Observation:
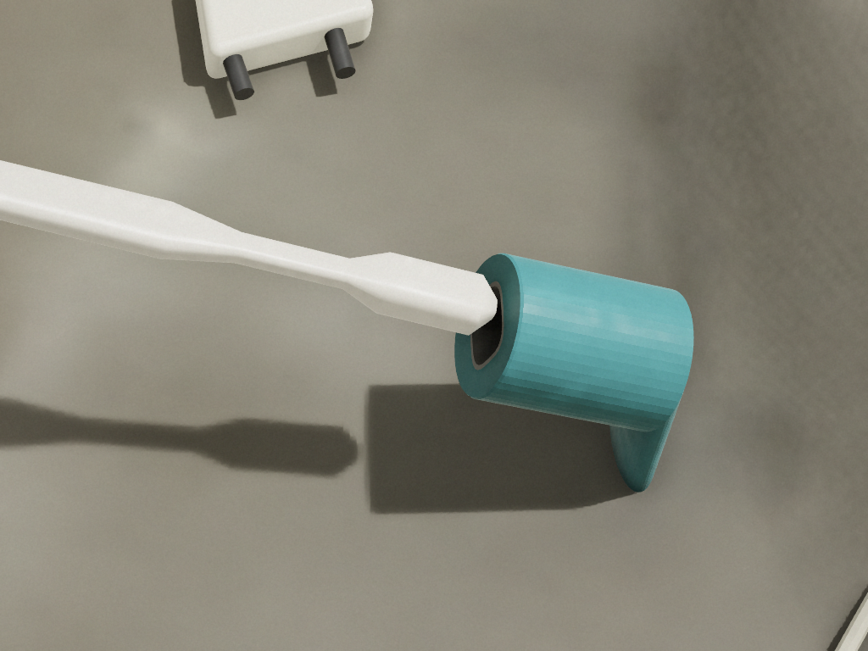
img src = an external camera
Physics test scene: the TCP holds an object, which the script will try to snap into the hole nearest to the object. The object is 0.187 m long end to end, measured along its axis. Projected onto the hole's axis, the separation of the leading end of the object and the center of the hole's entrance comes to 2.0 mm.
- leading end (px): (493, 309)
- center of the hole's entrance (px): (486, 325)
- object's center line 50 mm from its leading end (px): (261, 253)
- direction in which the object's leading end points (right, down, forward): [0.94, 0.23, 0.24]
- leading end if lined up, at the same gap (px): (478, 323)
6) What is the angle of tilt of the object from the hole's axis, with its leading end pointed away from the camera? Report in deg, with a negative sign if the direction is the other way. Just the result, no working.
-9
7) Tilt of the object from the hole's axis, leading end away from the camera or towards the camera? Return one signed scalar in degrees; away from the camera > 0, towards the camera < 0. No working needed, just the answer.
-9
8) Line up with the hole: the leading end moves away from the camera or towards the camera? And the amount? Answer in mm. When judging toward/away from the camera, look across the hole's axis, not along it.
away, 6.1 mm
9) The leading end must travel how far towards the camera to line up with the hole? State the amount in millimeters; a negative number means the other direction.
-6.1
